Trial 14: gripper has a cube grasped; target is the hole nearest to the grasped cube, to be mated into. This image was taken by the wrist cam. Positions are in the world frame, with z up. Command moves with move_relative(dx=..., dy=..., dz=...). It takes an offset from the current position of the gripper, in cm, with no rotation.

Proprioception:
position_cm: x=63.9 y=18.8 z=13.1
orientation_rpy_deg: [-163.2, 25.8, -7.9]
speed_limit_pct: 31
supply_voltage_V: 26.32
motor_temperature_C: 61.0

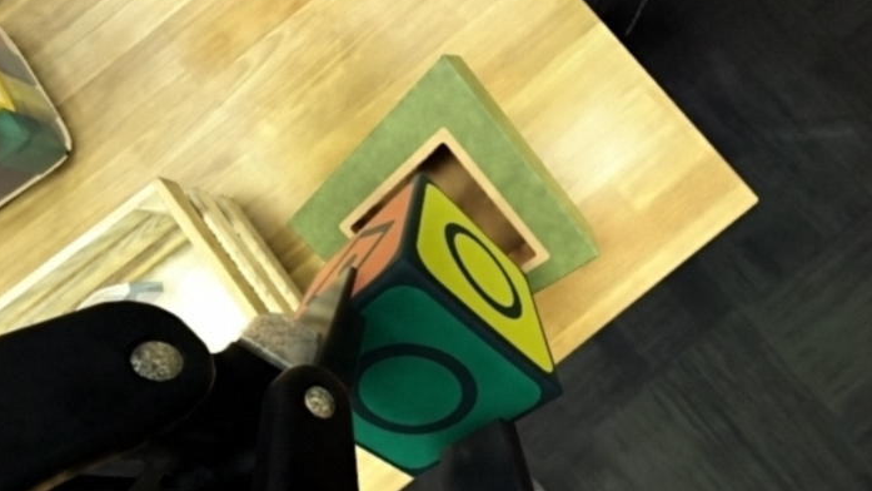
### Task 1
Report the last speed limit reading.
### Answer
31%

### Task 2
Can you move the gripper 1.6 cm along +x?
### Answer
move_relative(dx=1.6, dy=0.0, dz=0.0)
